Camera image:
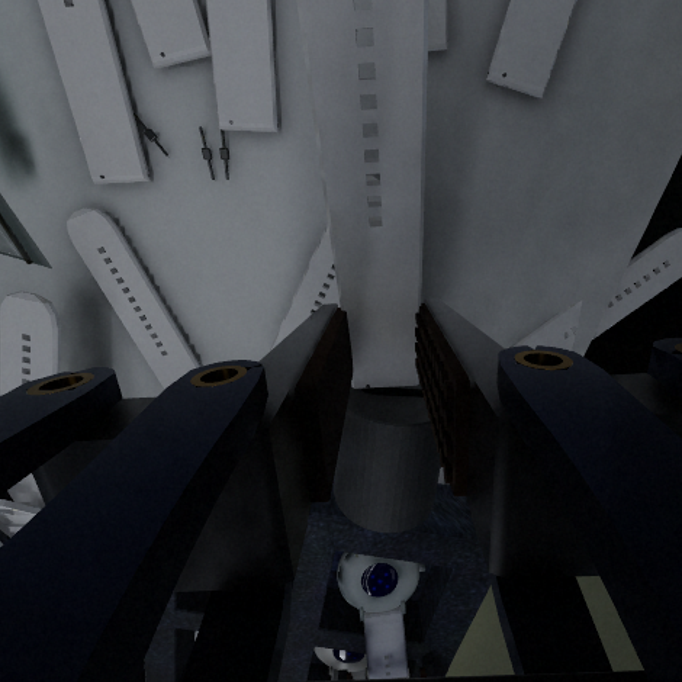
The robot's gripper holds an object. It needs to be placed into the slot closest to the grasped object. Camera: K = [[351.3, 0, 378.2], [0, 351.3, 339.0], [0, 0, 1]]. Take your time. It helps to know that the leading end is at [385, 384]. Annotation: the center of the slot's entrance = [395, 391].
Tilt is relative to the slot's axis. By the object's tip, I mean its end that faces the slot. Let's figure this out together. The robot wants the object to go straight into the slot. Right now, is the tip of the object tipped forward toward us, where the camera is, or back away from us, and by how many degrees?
Back away from us, 20 degrees.

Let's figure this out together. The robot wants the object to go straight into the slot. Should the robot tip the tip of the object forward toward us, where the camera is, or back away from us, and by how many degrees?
Forward toward us, 20 degrees.

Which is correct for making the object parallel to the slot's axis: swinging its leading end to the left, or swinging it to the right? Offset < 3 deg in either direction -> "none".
Left

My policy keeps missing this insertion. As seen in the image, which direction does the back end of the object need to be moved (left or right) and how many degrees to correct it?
Right, 6 degrees

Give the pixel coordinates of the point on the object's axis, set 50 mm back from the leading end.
[376, 240]

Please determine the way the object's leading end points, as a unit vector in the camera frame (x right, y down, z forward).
[0.05, 0.76, 0.65]

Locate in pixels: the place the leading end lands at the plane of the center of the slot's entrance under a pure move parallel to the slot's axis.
[384, 392]

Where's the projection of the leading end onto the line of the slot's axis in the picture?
[396, 384]

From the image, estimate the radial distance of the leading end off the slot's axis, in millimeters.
3.8 mm
